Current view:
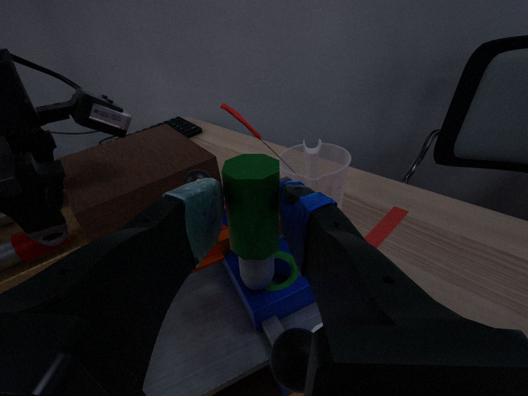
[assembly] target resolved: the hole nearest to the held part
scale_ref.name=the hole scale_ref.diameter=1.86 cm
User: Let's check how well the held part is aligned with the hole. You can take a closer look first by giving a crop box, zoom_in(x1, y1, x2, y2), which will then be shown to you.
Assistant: zoom_in(140, 200, 310, 370)
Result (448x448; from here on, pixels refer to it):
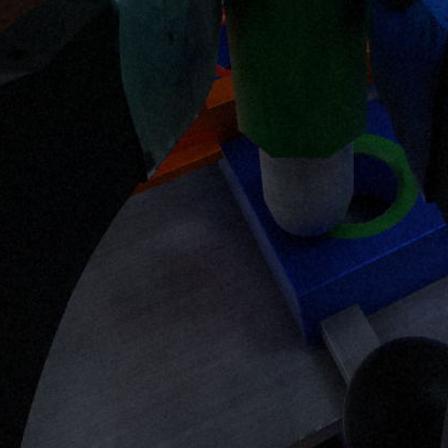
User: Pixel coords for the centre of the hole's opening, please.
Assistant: (352, 182)
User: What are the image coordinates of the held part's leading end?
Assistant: (309, 207)
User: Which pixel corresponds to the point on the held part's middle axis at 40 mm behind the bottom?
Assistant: (300, 37)
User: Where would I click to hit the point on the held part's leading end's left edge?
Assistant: (270, 211)
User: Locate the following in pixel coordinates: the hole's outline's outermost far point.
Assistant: (345, 146)
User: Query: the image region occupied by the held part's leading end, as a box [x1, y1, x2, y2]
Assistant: [270, 178, 348, 238]
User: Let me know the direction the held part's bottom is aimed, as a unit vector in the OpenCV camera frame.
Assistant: [0.03, 0.84, 0.54]
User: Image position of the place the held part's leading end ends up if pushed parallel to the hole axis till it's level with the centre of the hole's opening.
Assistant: (310, 214)
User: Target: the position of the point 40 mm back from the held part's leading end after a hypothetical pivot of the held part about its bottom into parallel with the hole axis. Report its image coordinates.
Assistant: (279, 45)
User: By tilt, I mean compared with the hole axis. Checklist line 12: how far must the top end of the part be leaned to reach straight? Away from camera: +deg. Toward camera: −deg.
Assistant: -2°
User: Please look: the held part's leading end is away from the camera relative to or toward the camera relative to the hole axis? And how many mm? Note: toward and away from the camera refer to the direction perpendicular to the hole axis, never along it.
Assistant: Toward, 6.2 mm
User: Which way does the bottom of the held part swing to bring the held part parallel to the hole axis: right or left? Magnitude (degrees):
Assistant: Right, 5°
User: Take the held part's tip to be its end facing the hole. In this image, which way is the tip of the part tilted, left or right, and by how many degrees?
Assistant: Left, 5 degrees
